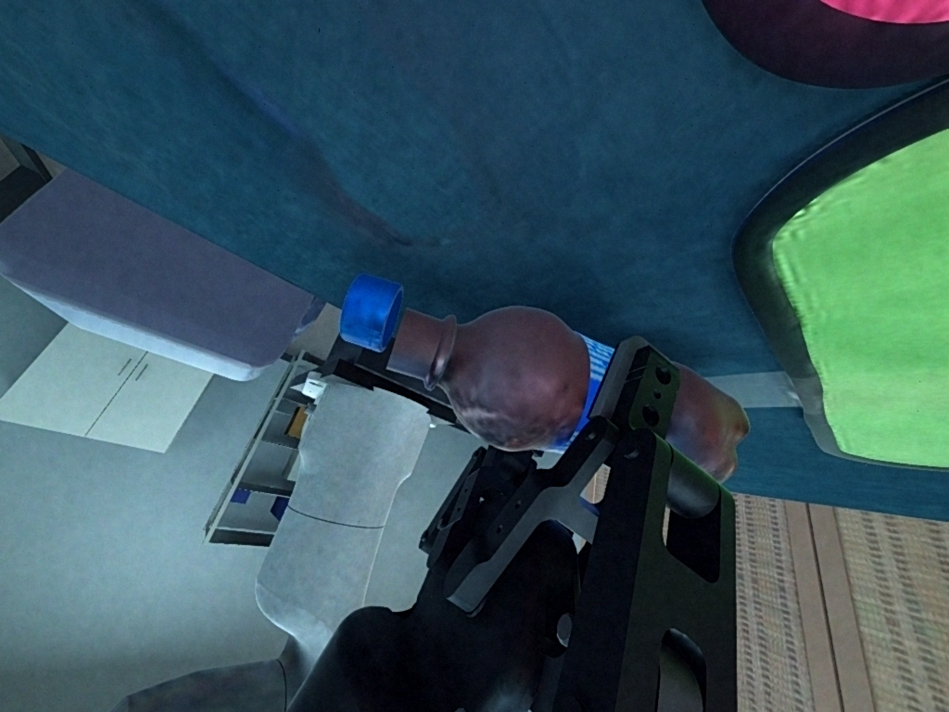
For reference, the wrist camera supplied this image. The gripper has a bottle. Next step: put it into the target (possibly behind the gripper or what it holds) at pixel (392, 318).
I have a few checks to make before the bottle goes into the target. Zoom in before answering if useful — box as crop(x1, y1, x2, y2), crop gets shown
crop(260, 200, 550, 490)
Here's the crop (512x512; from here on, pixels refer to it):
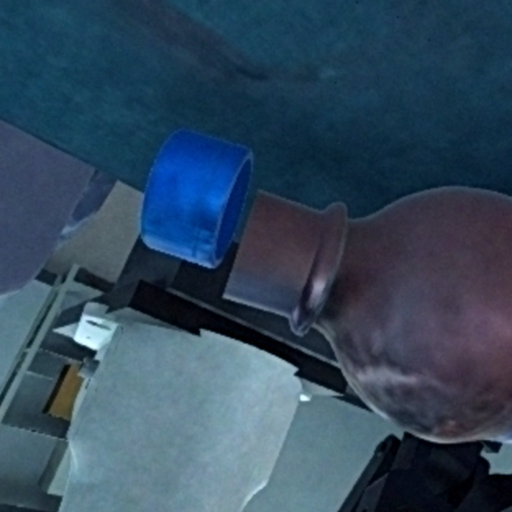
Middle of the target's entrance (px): x=233, y=209
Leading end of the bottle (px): x=238, y=242
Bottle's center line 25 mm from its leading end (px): x=344, y=277
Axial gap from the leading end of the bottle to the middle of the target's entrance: 4.8 mm
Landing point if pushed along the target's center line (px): x=217, y=235
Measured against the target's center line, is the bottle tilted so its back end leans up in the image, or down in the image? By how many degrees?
0 degrees
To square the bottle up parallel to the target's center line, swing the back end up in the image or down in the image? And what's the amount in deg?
0 degrees
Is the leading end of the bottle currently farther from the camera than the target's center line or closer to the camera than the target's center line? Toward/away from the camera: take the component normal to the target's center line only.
Closer
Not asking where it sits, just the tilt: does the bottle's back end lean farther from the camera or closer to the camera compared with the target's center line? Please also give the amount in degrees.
5 degrees farther
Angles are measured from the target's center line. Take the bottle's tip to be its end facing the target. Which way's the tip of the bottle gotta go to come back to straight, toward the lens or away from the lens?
Away
